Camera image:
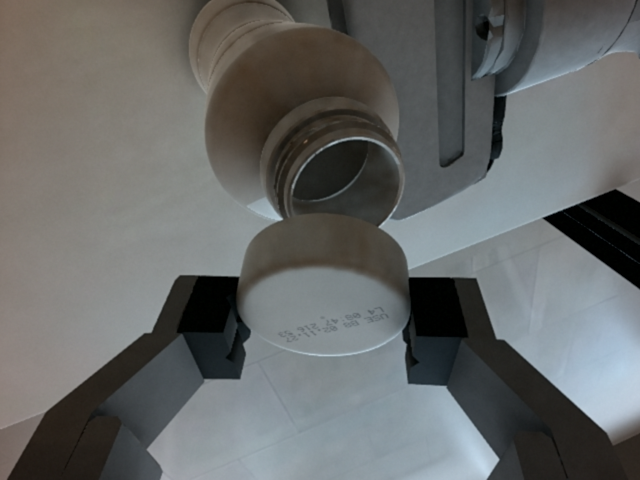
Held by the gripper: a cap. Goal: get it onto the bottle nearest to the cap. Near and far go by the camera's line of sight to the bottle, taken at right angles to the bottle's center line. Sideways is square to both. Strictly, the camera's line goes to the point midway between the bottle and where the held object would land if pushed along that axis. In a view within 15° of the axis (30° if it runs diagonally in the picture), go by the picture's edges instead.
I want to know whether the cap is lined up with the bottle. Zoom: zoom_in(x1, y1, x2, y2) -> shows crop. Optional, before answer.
zoom_in(110, 40, 480, 410)
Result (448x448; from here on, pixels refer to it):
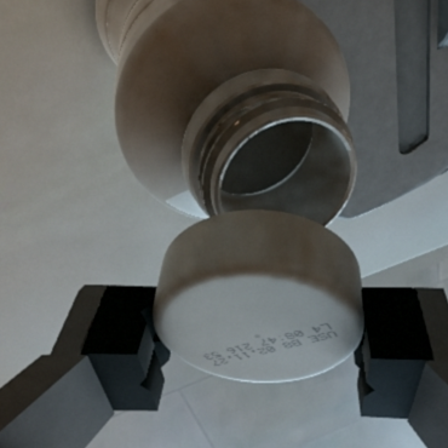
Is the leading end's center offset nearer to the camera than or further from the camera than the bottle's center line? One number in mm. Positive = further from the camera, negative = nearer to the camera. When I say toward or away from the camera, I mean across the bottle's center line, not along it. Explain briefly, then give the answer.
Leading end at [260, 279], bottle at [288, 187]
Gap along the axis ≈ 16.1 mm
Pushed straight on, it lands at [238, 234]
Its miss has a component of 14.9 px further from the camera
Scale that way ≈ 3.65 px/mm
Offset = 14.9 / 3.65 = 4.1 mm
Final answer: 4.1
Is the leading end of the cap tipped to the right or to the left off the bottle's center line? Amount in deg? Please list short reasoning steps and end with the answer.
Leading end at [260, 279]
10 mm back along its center line: [258, 322]
If it were straight, that would be at [277, 314]
The difference has a component of 21.2 px to the left
At about 5.47 px/mm, that's 21.2 / 5.47 = 3.9 mm
Its tail end leans asin(3.9 / 10) = 23° that way, so its leading end points to the right
Final answer: 23° right
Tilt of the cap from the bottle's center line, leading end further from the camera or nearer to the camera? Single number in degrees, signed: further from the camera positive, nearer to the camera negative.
-1
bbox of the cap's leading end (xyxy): [162, 207, 360, 332]
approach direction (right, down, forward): [-0.29, -0.57, 0.77]
